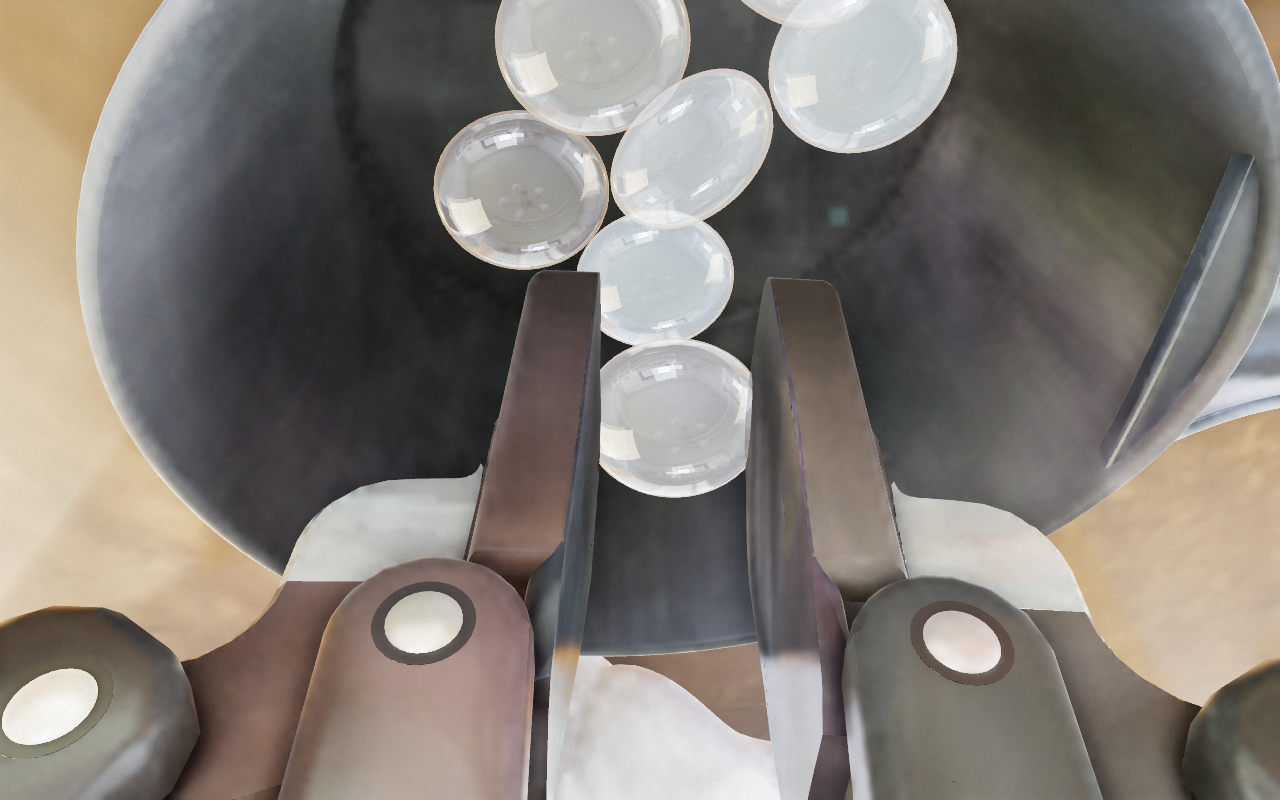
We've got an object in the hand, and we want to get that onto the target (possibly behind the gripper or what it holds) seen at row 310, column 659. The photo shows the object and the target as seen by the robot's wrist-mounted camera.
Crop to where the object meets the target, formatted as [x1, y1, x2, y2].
[530, 180, 850, 500]
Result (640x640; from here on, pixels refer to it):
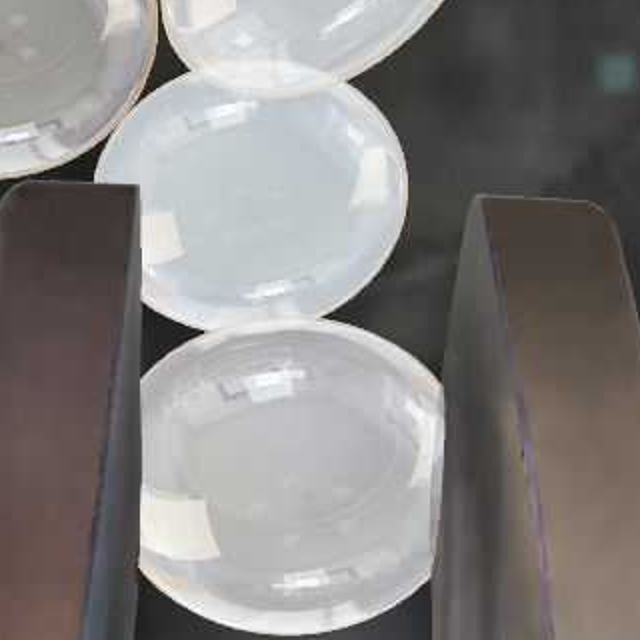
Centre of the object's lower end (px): (287, 439)
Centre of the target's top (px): (259, 261)
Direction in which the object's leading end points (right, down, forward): [0.02, -0.61, 0.79]
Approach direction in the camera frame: [-0.09, -0.72, 0.69]
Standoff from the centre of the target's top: 14.5 mm
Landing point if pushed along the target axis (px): (260, 262)
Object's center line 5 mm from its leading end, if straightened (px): (298, 509)
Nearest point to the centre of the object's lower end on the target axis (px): (286, 438)

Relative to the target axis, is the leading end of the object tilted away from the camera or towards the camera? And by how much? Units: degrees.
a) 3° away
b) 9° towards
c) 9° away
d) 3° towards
c

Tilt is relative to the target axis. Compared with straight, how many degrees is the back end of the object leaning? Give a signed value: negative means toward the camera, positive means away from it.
-9°

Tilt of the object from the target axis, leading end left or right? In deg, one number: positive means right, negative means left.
5

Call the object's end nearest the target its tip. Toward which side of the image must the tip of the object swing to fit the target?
Left
